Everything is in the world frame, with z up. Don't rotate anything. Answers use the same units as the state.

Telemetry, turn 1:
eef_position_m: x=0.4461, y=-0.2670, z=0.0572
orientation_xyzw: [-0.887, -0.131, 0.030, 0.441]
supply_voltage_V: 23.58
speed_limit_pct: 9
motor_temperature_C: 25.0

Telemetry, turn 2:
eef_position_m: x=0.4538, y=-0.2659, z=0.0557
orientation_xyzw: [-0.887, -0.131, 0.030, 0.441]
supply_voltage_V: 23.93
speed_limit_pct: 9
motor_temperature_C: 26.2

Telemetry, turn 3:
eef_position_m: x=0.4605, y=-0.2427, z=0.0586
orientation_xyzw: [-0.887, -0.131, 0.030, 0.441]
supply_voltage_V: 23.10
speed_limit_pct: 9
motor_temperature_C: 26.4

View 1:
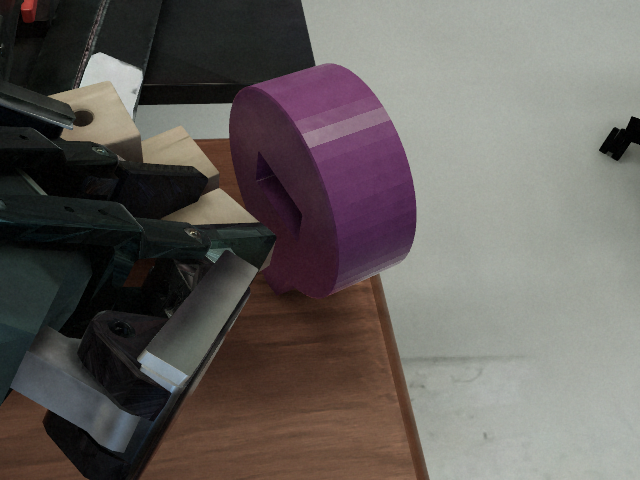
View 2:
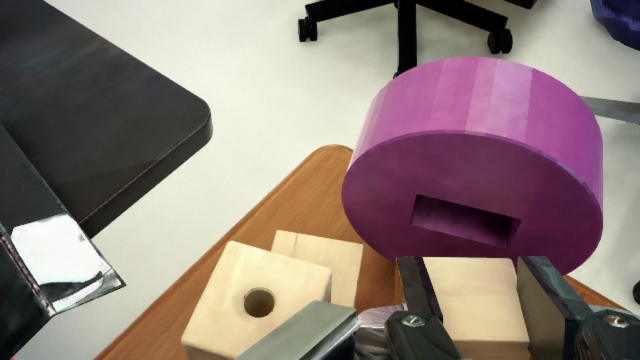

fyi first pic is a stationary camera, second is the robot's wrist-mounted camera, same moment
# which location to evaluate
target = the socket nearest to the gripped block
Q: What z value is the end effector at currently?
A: 0.0586

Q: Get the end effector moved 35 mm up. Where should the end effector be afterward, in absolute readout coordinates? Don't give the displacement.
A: x=0.4605, y=-0.2427, z=0.0936

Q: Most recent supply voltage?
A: 23.10 V

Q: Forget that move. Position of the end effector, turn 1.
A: x=0.4461, y=-0.2670, z=0.0572
